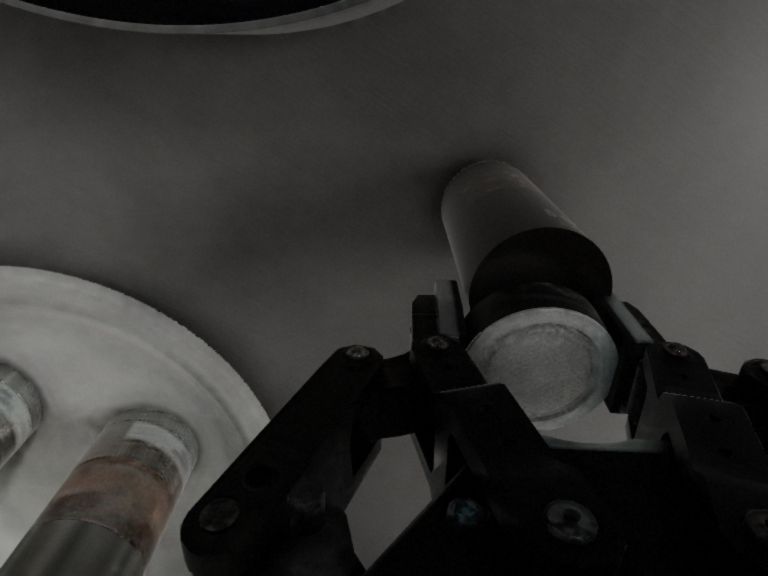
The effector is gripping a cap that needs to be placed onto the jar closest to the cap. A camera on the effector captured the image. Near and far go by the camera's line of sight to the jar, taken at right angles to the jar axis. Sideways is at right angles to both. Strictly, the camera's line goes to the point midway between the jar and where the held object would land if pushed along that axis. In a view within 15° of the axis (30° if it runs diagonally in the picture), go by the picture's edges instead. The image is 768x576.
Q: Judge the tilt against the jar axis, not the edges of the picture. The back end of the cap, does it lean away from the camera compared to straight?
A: Yes
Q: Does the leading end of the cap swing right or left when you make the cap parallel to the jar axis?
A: Left
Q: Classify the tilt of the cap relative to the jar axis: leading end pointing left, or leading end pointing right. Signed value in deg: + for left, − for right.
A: -3
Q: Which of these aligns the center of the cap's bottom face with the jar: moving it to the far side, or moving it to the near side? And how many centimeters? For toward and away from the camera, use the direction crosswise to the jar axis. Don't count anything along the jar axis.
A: Near side, 0.77 cm
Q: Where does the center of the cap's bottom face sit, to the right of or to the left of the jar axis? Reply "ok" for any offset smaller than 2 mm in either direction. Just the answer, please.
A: Left
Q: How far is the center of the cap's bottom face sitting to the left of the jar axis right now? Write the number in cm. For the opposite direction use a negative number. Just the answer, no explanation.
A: 0.95
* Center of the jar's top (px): (540, 295)
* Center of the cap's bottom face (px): (527, 345)
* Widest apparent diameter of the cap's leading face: 149 px
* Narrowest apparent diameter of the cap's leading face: 116 px
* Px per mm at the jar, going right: 3.6
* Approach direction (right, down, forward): [0.01, -0.42, 0.91]
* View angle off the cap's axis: 39°
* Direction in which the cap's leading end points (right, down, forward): [0.02, -0.50, 0.86]
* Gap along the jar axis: 0.88 cm
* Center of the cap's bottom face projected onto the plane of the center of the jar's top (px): (520, 330)
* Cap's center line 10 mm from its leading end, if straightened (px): (536, 365)
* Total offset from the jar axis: 1.22 cm
